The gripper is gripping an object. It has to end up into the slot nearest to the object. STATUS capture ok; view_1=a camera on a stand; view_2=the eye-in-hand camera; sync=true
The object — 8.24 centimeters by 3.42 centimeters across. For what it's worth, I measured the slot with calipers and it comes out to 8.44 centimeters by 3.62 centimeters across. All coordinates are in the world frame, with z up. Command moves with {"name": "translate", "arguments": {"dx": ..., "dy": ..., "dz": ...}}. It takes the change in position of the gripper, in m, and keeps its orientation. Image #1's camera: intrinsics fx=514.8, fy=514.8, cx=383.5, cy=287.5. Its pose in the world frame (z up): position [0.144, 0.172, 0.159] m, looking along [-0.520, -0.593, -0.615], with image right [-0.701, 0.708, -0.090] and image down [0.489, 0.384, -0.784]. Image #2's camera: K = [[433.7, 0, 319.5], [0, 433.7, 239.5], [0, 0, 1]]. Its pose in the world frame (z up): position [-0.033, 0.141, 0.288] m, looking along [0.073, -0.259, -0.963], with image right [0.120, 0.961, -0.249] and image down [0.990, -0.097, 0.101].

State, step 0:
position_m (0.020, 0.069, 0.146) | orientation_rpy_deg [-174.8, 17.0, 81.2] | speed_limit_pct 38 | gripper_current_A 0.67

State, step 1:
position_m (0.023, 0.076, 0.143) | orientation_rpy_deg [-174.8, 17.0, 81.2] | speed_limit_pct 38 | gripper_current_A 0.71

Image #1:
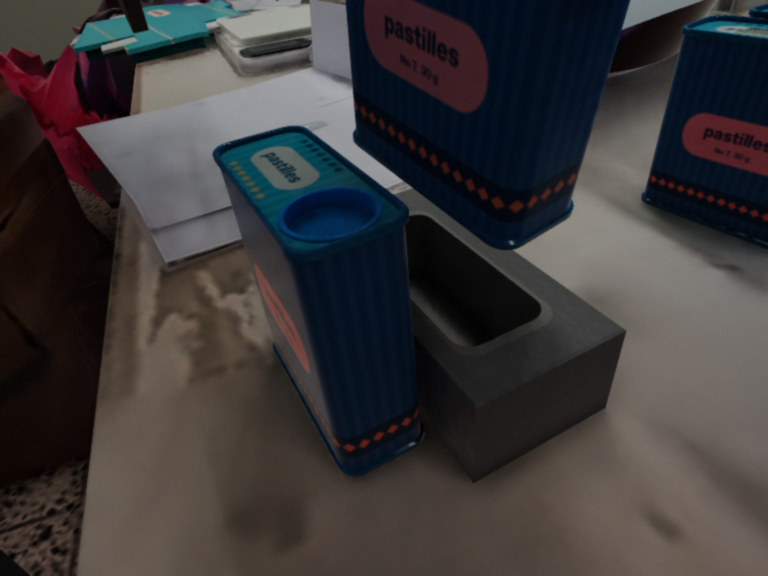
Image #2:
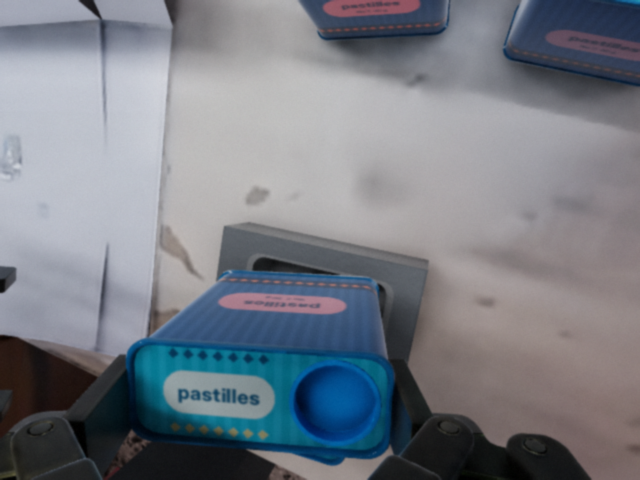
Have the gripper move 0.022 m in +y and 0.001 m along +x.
{"name": "translate", "arguments": {"dx": 0.001, "dy": 0.022, "dz": 0.000}}
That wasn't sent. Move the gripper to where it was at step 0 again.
{"name": "translate", "arguments": {"dx": -0.003, "dy": -0.007, "dz": 0.003}}
